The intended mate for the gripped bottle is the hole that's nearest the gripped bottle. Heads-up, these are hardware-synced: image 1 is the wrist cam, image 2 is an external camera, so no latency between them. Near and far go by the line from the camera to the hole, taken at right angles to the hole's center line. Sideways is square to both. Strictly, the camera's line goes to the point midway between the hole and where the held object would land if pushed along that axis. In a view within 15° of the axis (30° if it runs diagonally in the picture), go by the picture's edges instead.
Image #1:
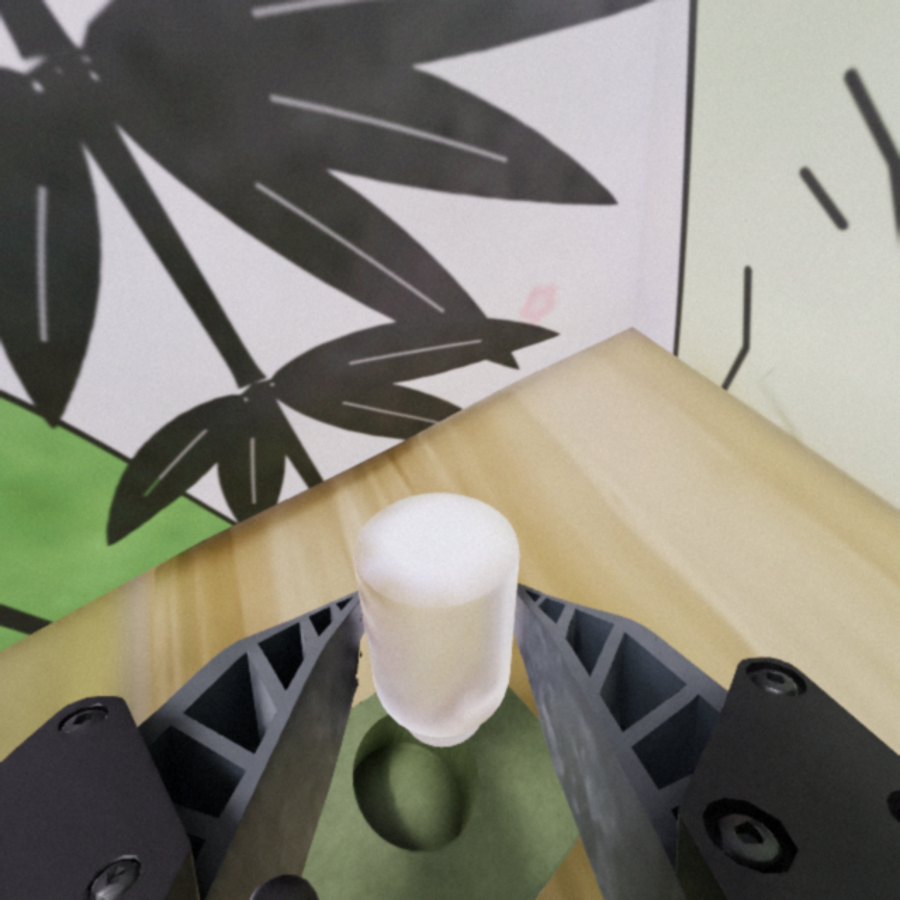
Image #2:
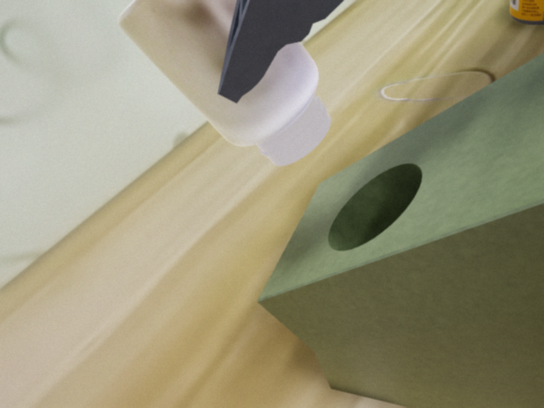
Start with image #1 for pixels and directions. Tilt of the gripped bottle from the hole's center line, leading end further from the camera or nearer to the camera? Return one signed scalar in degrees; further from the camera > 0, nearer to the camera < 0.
+7

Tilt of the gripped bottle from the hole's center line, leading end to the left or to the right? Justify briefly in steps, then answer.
Leading end at (443, 702)
50 mm back along its center line: (437, 561)
If it were straight, that would be at (500, 561)
The difference has a component of 56.9 px to the left
At about 4.9 px/mm, that's 56.9 / 4.9 = 11.6 mm
Its rear end leans asin(11.6 / 50) = 13° that way, so its leading end points to the right
=> right

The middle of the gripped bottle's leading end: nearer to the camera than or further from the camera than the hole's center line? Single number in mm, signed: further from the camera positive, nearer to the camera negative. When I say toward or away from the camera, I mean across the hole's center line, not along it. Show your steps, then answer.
Image #1: leading end at (443, 702), hole at (417, 771)
Image #2: leading end at (300, 138), hole at (372, 205)
Let g be the gap along the axis, d the offset away from image #1's camera, and s the offset to the right in image #1
s ≈ -0.6 mm
In image #1 it looks 16.1 mm out along the axis: 0.47 g + 0.88 d = 16.1
In image #2 it looks 29.0 mm out along the axis: 0.92 g + 0.08 d + 0.39 s = 29.0
Solving: g = 31.7 mm, d = 1.4 mm
=> +1.4
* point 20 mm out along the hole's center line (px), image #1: (433, 733)
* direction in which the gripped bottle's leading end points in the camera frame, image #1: [0.02, 0.85, 0.52]
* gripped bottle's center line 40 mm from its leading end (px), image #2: (209, 29)
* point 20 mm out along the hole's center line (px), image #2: (329, 162)
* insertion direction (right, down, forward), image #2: [0.70, 0.67, 0.24]
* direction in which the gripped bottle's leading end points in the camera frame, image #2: [0.61, 0.63, 0.49]
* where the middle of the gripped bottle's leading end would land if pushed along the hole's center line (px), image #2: (368, 209)
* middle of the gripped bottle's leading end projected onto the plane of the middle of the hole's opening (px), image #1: (417, 766)

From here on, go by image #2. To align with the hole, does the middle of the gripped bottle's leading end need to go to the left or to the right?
right

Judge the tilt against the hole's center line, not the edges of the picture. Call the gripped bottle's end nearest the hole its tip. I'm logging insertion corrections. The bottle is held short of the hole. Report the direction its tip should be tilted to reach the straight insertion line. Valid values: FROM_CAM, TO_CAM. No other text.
TO_CAM

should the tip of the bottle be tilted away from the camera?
no
